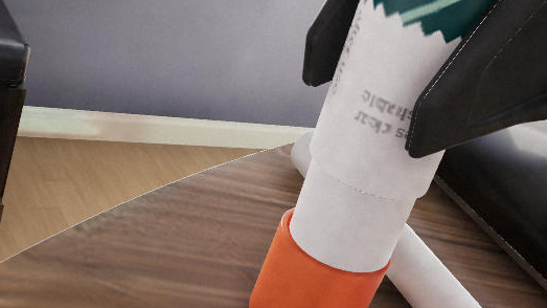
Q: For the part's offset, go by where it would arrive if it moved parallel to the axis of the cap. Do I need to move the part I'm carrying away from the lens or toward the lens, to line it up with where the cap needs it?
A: I need to move it away from the lens.
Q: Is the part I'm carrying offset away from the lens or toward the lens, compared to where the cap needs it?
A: It's offset toward the lens.
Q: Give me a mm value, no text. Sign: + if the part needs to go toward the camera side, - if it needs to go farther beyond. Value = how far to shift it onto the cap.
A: -3
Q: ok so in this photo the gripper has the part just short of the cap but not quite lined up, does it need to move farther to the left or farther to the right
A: farther to the left
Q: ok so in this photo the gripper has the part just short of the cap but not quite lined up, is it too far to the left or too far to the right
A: too far to the right
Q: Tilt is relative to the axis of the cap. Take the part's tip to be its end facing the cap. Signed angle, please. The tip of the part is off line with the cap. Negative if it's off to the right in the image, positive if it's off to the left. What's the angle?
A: -3°
